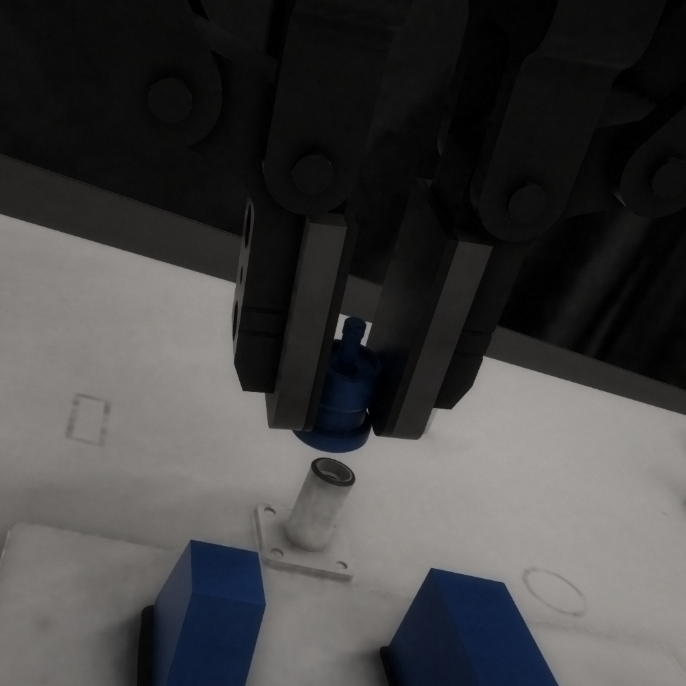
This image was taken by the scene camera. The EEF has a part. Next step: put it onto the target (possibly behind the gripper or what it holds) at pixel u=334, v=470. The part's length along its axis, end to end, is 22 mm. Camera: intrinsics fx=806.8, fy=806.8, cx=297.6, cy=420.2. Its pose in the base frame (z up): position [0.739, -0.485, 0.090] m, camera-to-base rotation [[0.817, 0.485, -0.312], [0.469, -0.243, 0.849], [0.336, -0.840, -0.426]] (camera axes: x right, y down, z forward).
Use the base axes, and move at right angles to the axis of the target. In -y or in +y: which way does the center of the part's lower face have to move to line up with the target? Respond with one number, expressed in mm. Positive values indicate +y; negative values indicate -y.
-0.9
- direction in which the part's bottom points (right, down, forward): [-0.18, 0.80, 0.58]
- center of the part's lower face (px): (328, 429)
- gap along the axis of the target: 5.9 mm
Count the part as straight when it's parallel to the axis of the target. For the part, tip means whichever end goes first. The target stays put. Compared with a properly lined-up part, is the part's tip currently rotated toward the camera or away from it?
The tip is rotated 10.7° away from the camera.
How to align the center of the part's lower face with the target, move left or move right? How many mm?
right, 3.7 mm
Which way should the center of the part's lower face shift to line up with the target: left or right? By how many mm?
right, 3.7 mm
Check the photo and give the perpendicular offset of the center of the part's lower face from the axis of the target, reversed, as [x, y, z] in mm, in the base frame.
[4.2, -0.9, 0.0]
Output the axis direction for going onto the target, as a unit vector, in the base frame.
[0.00, 0.00, -1.00]
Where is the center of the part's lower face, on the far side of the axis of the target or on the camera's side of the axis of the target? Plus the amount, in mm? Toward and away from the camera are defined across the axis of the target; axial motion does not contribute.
far side, 2.1 mm
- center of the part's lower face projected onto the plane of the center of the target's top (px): (317, 456)
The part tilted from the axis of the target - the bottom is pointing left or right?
right
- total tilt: 12.7 deg
